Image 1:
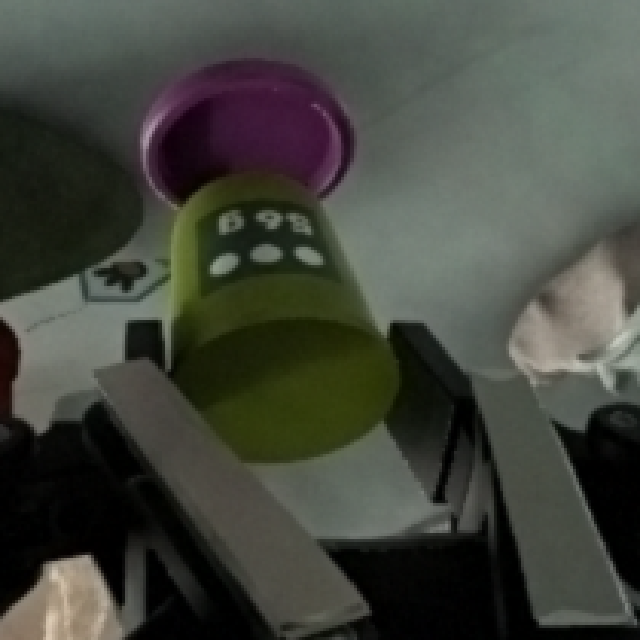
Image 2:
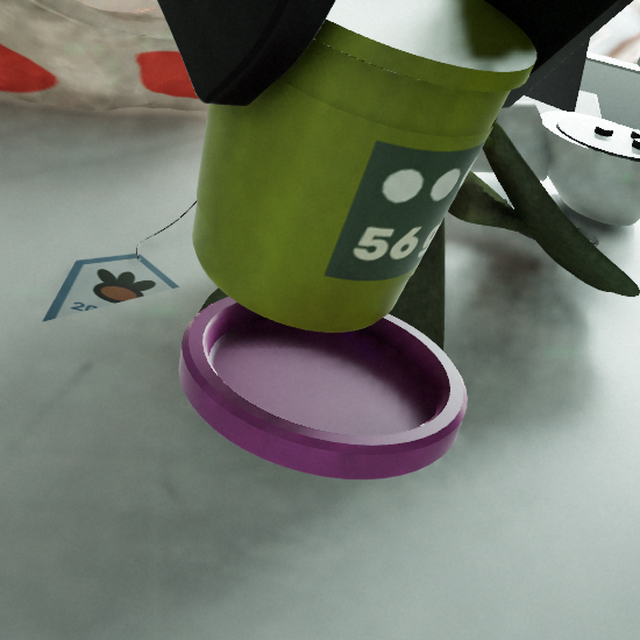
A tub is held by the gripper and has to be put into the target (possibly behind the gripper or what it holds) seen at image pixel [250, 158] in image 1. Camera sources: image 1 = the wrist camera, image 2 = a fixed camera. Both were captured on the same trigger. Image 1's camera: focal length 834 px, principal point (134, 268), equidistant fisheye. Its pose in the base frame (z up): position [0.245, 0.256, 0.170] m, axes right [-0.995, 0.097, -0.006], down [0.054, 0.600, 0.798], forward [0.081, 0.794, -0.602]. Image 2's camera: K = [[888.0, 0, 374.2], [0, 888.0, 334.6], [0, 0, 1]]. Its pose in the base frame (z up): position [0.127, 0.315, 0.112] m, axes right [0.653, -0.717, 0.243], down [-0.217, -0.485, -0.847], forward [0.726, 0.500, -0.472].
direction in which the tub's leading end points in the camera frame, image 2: [-0.34, 0.76, 0.56]
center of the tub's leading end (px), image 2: (295, 266)
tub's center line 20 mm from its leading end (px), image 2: (331, 167)
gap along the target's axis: 11.3 mm
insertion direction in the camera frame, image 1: [0.01, -0.80, 0.60]
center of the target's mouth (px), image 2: (329, 358)
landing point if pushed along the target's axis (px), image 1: (246, 195)
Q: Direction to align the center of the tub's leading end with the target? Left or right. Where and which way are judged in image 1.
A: right
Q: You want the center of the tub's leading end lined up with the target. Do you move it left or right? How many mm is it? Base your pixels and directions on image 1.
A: 1.8 mm right
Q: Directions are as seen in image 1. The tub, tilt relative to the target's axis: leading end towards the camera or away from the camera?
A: away
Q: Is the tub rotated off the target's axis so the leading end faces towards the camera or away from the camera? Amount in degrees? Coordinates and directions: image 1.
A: 9° away
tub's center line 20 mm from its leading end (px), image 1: (259, 292)
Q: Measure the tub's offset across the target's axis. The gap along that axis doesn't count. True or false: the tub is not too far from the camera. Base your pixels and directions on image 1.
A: False
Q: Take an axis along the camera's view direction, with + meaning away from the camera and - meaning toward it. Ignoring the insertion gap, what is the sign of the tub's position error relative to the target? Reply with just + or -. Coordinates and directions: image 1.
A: +
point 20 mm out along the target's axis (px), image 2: (356, 255)
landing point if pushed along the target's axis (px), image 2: (283, 321)
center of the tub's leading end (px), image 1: (250, 231)
